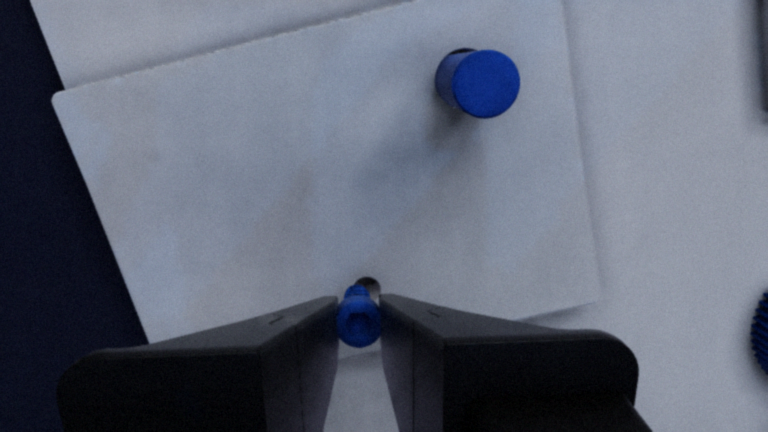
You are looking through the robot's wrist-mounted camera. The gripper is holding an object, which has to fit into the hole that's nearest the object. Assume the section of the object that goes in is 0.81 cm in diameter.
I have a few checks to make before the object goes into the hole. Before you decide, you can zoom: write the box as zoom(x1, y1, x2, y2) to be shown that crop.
zoom(290, 240, 430, 380)
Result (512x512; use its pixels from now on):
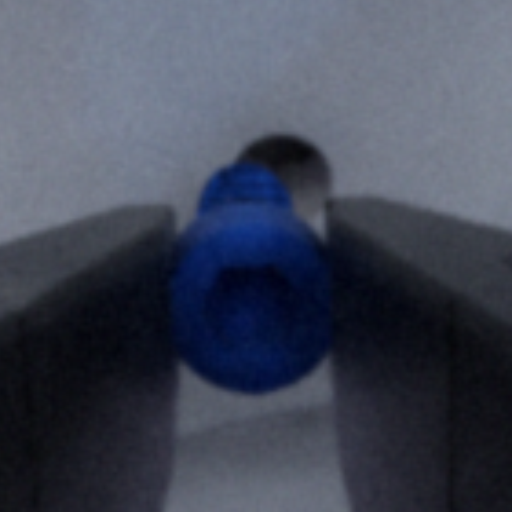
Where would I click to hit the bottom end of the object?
(245, 207)
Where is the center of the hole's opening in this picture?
(280, 183)
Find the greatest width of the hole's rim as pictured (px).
100 px
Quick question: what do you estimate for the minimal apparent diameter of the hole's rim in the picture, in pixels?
93 px
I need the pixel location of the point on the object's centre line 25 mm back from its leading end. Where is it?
(252, 301)
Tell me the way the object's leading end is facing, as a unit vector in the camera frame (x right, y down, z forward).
[-0.07, -0.12, 0.99]
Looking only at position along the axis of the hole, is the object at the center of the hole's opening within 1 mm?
No
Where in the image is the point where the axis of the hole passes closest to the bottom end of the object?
(278, 224)
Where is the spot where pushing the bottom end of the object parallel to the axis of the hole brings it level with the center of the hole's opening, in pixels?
(248, 167)
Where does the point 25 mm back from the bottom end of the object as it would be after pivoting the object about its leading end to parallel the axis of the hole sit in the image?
(233, 353)
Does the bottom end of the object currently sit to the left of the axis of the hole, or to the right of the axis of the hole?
Left
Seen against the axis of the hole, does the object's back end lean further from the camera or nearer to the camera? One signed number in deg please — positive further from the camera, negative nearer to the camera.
-10
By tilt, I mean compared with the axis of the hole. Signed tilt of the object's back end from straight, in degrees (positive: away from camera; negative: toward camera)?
-10°
